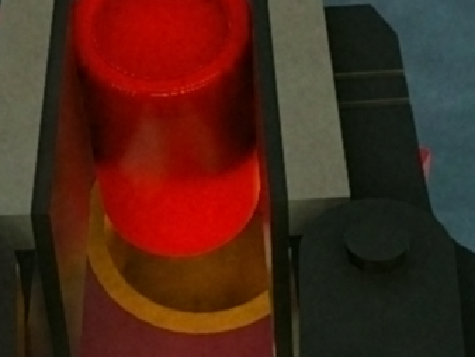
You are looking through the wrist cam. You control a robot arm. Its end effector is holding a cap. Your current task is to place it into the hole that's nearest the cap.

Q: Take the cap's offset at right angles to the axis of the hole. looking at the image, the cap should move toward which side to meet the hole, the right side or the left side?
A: the right side

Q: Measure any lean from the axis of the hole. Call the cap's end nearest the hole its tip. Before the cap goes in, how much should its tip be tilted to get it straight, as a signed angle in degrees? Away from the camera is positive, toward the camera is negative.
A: +4°
